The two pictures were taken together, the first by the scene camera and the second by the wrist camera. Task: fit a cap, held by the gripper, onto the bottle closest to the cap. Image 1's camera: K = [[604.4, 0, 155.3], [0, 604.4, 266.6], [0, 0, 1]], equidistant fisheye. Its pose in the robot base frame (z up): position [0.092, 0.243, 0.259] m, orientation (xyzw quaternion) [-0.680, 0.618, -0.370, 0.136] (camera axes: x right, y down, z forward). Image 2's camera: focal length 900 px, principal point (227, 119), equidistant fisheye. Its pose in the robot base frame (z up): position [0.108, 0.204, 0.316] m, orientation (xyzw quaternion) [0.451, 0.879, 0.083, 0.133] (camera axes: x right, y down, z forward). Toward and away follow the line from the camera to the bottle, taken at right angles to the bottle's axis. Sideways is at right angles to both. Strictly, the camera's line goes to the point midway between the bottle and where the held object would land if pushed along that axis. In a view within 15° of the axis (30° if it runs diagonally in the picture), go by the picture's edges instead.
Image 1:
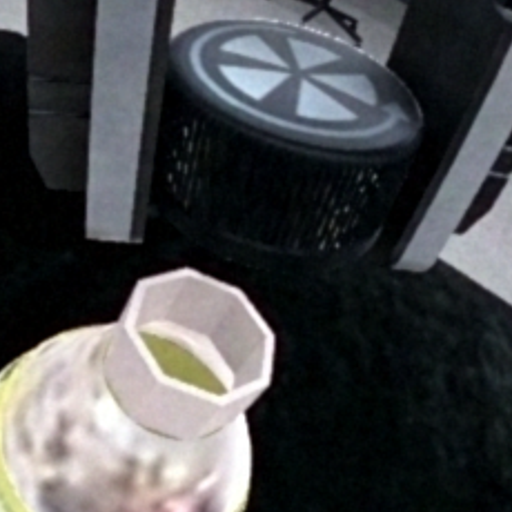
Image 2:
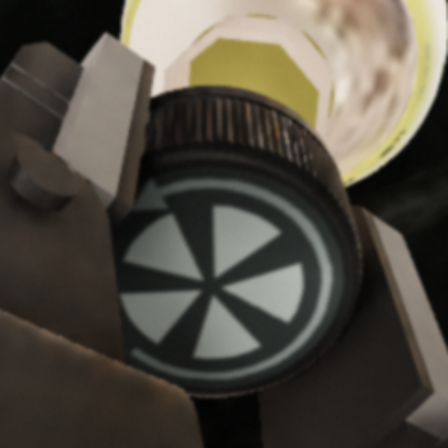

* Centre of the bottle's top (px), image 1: (203, 331)
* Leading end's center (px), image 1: (265, 181)
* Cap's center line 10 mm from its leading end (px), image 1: (285, 117)
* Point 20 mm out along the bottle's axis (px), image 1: (262, 245)
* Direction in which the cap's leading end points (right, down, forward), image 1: [-0.13, 0.67, 0.73]
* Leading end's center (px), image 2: (210, 210)
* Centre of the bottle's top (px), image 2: (243, 112)
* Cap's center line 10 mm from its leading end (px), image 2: (211, 254)
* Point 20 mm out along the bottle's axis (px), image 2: (220, 154)
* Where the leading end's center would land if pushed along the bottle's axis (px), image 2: (243, 143)
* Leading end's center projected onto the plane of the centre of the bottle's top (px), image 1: (186, 309)
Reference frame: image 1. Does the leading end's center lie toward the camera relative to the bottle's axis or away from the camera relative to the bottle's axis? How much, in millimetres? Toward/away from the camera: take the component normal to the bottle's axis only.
2 mm away
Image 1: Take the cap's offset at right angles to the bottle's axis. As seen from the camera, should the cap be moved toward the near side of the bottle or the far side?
near
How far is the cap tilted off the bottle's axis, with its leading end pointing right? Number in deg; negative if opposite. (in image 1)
11
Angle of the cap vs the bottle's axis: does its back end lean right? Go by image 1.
No
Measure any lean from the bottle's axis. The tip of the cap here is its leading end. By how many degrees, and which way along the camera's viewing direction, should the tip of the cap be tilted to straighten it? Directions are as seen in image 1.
6° toward the camera
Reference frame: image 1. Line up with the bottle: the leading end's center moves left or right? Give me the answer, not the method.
Right
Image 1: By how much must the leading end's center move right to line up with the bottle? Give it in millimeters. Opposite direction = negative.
4
